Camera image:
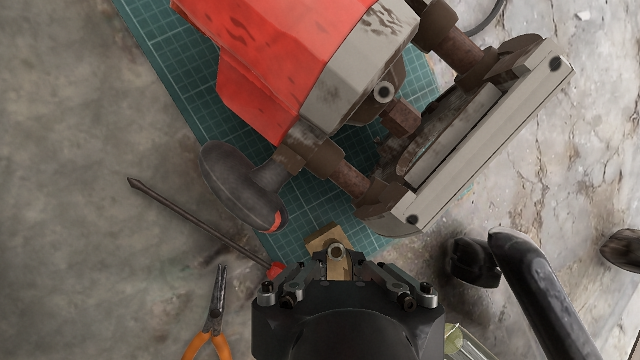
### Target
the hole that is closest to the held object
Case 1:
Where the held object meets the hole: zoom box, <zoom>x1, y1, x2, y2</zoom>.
<zoom>280, 200, 380, 300</zoom>
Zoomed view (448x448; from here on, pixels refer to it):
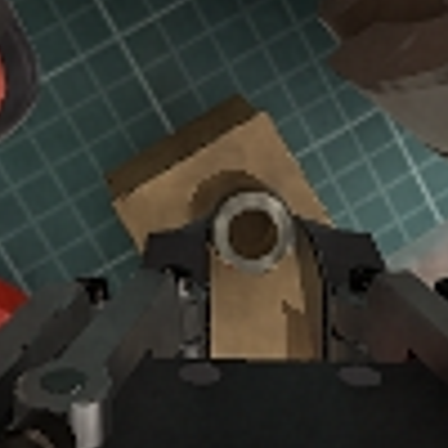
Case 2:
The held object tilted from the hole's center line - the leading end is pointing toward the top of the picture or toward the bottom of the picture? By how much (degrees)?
5.8 degrees up
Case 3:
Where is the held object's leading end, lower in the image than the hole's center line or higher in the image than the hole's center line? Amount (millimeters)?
1.2 mm lower
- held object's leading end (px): x=249, y=222
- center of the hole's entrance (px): x=233, y=214
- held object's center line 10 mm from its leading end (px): x=252, y=231
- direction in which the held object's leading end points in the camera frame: [0.02, 0.12, 0.99]
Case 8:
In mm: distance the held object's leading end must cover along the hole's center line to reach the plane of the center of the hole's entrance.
Can't tell exactly from nearly end-on: probably 0 to 12 mm. A look from the side would settle it.
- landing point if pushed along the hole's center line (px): x=247, y=220
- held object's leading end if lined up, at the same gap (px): x=235, y=216
